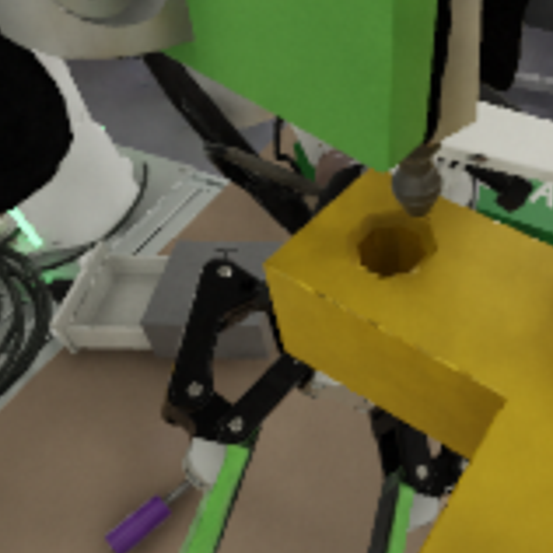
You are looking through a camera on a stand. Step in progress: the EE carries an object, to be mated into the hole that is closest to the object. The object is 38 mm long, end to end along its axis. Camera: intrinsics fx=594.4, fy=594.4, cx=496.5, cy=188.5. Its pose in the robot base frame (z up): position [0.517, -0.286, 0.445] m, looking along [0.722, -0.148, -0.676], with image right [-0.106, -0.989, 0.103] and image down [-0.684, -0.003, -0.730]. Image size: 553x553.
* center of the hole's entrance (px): (391, 242)
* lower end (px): (418, 209)
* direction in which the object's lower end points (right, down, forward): [-0.05, 0.76, 0.65]
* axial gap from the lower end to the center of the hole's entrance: 1.4 mm
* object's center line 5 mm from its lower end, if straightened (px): (418, 183)
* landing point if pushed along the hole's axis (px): (418, 216)
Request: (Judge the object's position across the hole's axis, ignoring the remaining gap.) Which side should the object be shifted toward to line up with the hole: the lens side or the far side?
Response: the lens side
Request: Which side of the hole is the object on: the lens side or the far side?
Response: the far side
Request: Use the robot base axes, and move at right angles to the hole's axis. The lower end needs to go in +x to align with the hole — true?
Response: no
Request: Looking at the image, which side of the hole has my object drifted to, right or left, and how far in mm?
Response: Right, 3.7 mm
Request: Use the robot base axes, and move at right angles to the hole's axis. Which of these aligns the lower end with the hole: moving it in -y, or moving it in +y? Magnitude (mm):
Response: +y, 3.7 mm
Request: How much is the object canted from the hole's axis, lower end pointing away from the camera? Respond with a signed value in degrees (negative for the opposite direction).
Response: -3
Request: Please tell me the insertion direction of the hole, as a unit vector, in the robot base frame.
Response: [0.00, 0.00, -1.00]
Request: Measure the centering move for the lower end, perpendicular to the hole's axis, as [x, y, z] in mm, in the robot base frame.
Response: [-5.2, 3.7, 0.0]
